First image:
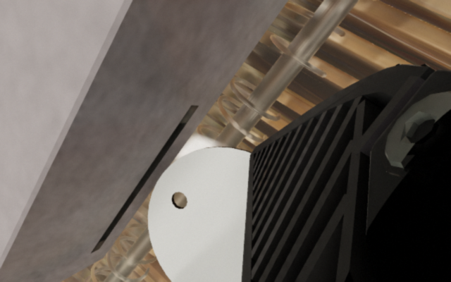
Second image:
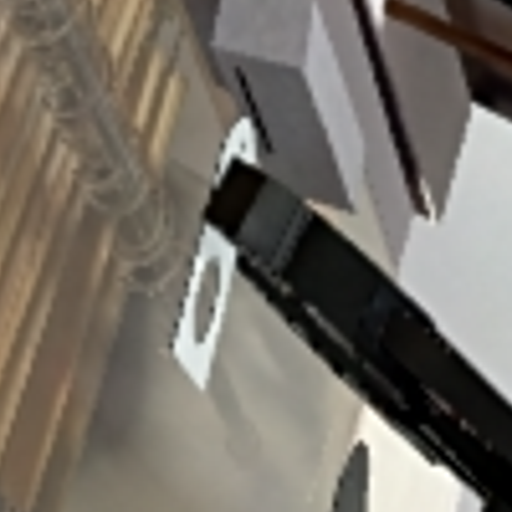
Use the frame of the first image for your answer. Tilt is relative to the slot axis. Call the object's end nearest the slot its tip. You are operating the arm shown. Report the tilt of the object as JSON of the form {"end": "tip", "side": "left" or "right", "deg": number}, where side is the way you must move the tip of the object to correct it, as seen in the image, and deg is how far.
{"end": "tip", "side": "right", "deg": 10.2}
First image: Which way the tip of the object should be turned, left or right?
It should be turned to the right.
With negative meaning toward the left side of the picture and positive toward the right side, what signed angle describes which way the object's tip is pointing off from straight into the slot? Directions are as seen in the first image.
-10.2°
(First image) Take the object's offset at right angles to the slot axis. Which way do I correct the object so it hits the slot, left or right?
left
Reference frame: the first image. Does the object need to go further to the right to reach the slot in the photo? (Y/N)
N
